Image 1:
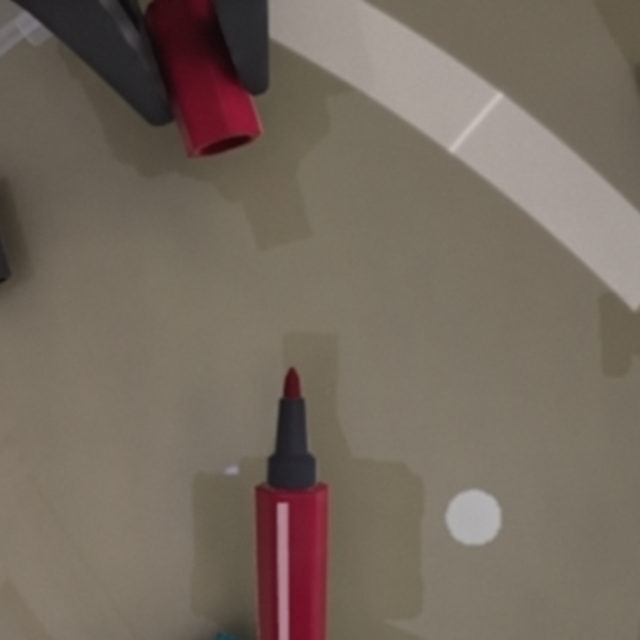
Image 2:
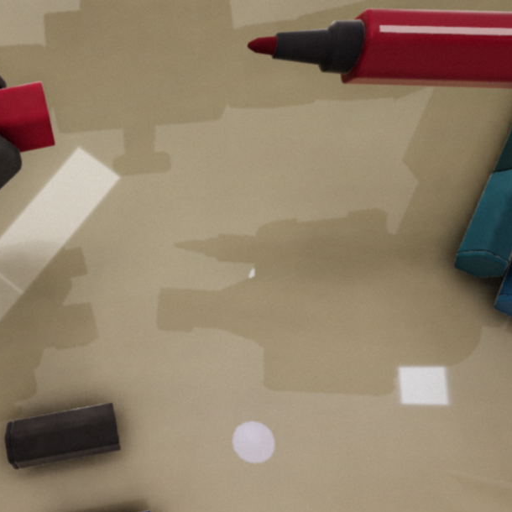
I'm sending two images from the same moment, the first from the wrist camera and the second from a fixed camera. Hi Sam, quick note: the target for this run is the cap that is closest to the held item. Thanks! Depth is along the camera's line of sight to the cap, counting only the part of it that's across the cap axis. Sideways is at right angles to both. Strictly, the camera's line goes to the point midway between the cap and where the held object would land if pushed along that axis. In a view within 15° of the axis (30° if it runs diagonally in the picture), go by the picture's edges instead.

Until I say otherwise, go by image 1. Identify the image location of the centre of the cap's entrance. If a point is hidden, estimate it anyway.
(224,145)

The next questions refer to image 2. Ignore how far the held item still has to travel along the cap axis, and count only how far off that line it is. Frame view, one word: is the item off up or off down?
up

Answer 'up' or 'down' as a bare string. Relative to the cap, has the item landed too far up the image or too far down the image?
up

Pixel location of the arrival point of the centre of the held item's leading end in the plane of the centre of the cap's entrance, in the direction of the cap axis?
(42,85)

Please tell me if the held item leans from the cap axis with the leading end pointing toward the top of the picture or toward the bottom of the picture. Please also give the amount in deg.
11 degrees up

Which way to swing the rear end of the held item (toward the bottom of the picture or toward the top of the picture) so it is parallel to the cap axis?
Up

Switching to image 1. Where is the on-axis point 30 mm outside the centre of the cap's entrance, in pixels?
(282,328)

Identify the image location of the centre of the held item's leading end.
(292,366)

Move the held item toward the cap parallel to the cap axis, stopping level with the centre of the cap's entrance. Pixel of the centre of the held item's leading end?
(219,135)

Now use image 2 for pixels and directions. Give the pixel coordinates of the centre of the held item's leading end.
(247,45)

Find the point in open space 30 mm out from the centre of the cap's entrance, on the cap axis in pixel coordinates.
(208,81)

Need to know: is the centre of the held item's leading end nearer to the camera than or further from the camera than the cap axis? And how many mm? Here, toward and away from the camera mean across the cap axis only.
5 mm nearer

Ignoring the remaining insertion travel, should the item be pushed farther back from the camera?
Yes.

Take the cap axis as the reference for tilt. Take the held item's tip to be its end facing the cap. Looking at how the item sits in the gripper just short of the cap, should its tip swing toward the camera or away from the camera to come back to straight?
Its tip should swing 12° toward the camera.

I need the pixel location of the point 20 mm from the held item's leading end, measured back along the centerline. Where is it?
(368,48)

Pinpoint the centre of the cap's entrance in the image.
(48,113)

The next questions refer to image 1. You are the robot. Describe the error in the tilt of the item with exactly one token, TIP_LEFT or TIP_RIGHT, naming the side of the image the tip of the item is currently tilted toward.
TIP_RIGHT

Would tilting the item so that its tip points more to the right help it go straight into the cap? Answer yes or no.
no
